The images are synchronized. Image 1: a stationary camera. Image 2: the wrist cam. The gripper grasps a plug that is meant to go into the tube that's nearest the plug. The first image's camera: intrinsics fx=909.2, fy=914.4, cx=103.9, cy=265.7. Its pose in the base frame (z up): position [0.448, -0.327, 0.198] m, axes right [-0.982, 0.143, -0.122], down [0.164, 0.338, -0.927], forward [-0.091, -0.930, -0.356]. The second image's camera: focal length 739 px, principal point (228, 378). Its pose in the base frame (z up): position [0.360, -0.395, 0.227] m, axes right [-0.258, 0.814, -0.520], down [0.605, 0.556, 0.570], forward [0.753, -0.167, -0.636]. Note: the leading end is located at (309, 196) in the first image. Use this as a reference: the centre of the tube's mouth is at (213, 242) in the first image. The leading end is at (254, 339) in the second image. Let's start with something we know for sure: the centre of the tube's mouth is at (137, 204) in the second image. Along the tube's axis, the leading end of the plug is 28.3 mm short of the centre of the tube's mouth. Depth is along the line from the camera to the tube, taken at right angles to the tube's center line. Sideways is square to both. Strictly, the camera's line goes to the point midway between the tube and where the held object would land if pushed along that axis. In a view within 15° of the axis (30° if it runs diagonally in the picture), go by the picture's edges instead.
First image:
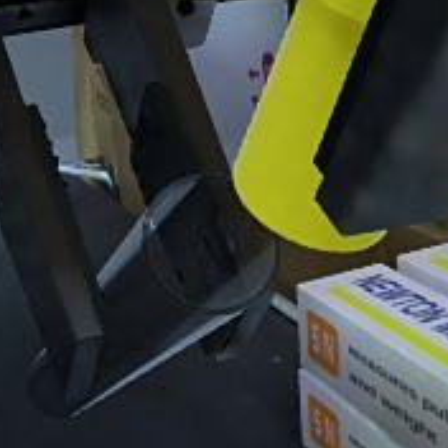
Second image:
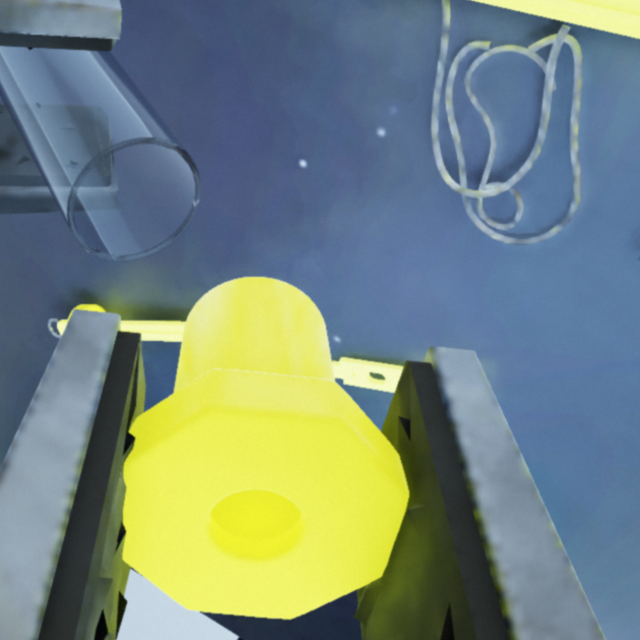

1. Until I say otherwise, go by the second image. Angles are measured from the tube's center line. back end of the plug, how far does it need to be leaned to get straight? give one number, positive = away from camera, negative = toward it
+25°
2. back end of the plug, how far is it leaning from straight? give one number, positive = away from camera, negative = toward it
-25°
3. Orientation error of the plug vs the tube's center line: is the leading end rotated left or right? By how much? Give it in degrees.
18 degrees right
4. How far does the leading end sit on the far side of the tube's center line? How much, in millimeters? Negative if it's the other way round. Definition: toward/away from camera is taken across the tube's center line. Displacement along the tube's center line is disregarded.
2
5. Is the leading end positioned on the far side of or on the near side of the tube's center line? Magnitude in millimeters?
2 mm to the far side
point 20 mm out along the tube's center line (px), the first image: (268, 191)
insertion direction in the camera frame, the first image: [-0.18, 0.25, 0.95]
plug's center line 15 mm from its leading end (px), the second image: (255, 422)
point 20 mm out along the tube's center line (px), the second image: (197, 299)
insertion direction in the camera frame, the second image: [-0.42, -0.69, 0.59]
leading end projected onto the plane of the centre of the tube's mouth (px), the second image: (161, 200)
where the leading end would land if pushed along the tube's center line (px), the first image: (221, 267)
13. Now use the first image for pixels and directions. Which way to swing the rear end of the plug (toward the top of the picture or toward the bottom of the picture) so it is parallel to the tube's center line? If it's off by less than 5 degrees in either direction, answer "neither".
down
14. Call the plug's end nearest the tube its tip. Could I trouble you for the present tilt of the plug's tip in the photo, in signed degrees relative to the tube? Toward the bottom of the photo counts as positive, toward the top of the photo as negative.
+30°
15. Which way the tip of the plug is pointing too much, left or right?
It points too much to the left.
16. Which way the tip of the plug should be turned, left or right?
It should be turned to the right.
